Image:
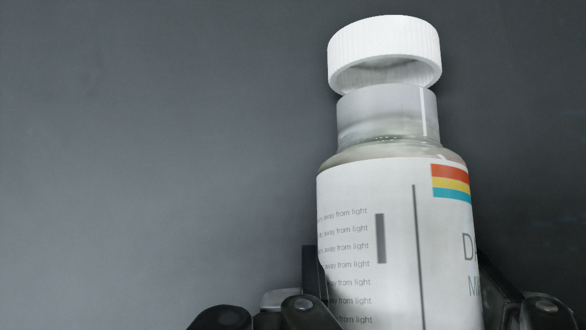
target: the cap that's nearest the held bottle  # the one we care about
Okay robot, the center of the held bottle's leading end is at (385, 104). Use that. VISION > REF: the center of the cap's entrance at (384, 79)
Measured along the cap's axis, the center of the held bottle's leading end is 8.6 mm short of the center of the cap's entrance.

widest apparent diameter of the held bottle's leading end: 100 px
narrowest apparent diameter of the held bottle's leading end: 37 px
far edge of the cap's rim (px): (385, 98)
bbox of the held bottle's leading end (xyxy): [336, 83, 436, 121]
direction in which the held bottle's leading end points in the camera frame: [-0.01, -0.96, 0.26]
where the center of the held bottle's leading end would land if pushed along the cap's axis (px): (383, 81)
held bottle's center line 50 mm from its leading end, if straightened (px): (394, 246)
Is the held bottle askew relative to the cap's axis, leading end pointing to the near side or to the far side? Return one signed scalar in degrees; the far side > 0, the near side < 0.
1
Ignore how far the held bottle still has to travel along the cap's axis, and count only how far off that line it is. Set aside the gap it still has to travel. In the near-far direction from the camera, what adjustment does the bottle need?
Move it nearer the camera.
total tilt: 1°
